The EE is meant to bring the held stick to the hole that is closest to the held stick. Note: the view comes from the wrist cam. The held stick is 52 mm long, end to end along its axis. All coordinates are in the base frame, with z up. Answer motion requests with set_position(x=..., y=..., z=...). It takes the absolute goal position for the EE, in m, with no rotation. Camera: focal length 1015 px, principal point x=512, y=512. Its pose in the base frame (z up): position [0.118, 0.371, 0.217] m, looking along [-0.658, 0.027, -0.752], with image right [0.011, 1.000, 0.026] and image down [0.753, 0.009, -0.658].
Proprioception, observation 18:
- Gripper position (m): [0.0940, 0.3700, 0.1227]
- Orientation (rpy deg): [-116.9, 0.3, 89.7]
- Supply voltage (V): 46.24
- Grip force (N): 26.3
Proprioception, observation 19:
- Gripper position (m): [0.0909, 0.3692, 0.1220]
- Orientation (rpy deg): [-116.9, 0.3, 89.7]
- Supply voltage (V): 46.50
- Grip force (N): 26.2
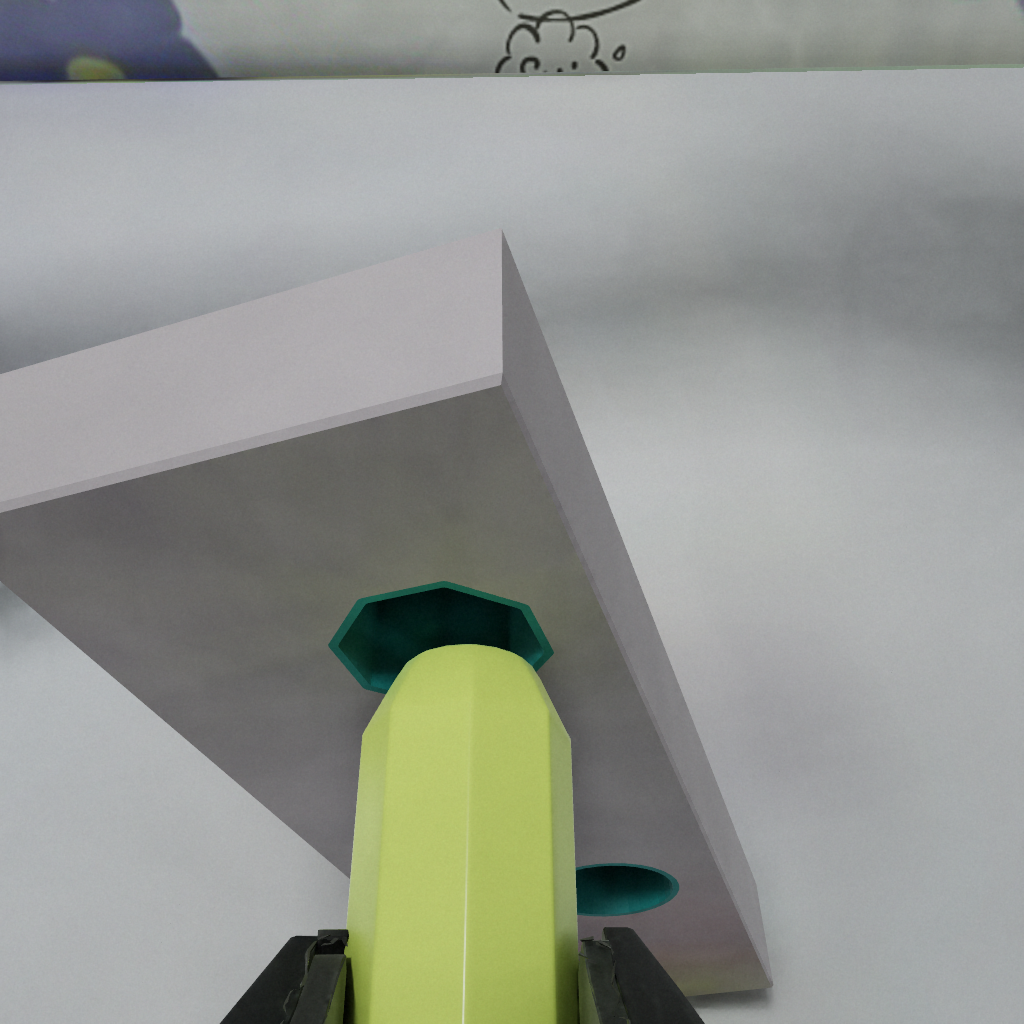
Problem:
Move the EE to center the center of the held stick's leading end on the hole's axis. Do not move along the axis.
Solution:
set_position(x=0.0909, y=0.3664, z=0.1225)
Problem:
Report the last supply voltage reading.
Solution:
46.50 V
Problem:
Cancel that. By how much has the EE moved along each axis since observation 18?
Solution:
[-0.0031, -0.0008, -0.0007]
